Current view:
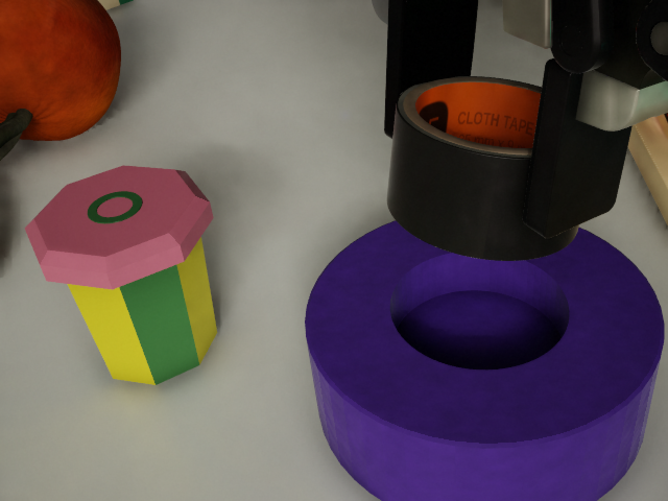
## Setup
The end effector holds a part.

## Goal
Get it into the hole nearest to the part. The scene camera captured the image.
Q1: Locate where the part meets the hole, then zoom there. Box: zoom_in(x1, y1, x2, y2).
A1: zoom_in(240, 0, 620, 380)
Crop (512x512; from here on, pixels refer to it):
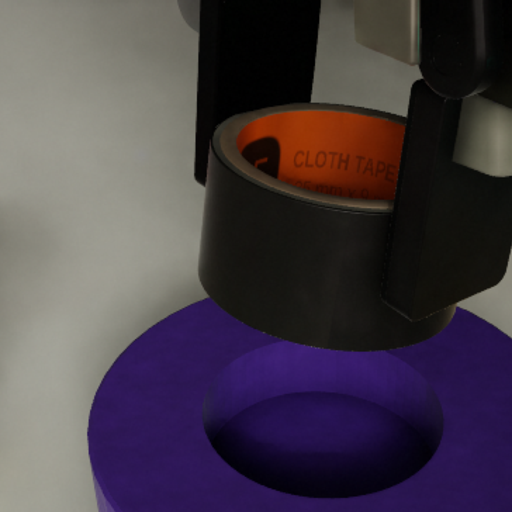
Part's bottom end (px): [324, 282]
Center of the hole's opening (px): [320, 411]
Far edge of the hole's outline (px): [321, 337]
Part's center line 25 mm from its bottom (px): [347, 154]
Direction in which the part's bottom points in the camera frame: [-0.05, 0.84, 0.54]
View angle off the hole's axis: 48°
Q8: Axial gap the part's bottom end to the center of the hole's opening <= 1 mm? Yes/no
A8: No
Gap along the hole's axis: 31.6 mm
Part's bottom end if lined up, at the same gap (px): [322, 281]
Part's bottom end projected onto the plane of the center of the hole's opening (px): [322, 412]
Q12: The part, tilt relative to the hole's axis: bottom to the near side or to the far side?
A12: Near side
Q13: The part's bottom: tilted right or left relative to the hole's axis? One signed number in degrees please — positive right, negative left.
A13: -8
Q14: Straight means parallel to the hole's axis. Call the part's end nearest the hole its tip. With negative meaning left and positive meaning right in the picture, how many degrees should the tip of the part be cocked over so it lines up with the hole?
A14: 8°
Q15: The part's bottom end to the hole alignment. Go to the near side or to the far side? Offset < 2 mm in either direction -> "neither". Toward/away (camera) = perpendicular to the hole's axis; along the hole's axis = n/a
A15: neither
